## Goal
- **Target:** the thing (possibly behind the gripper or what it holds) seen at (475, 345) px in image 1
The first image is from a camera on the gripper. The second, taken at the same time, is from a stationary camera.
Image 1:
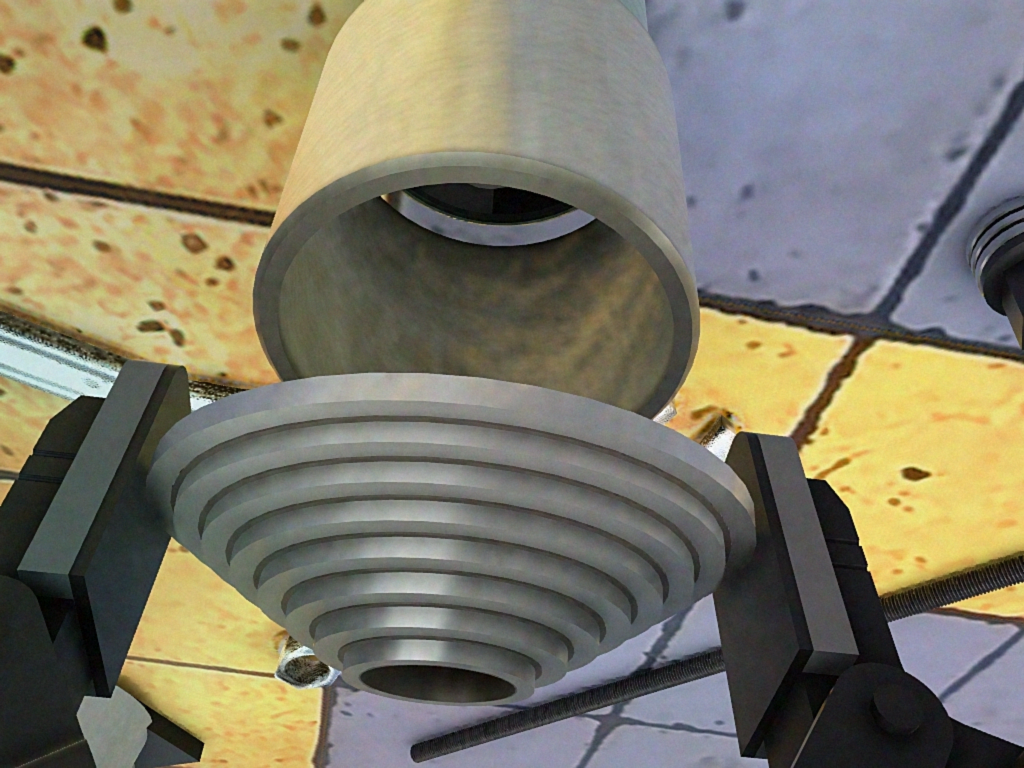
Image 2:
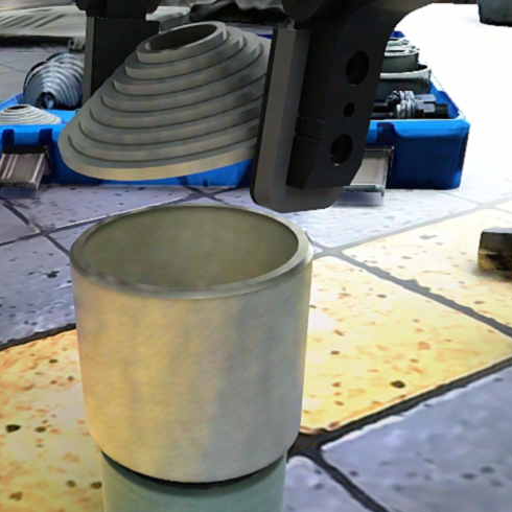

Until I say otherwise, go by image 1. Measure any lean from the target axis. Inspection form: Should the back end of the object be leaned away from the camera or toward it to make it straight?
The back end should be leaned 12° toward the camera.

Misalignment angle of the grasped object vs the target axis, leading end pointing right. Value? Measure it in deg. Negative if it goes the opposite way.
0

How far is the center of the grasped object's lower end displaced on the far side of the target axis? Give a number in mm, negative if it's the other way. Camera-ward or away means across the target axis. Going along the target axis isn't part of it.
-3.5
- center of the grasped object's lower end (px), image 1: x=454, y=518
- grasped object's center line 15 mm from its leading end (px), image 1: x=443, y=634
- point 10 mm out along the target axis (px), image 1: x=471, y=393
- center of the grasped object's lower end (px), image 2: x=195, y=116
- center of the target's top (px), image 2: x=188, y=240
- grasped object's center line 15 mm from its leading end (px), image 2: x=184, y=60
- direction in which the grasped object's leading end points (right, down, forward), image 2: [0.27, 0.81, 0.53]
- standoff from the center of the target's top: 34.9 mm
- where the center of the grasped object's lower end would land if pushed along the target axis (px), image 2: x=196, y=237
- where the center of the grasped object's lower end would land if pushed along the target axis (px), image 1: x=473, y=328

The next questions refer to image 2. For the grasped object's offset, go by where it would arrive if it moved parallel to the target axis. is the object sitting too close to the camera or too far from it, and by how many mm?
too far from the camera, 2.6 mm

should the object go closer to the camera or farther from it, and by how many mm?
closer to the camera, 2.6 mm
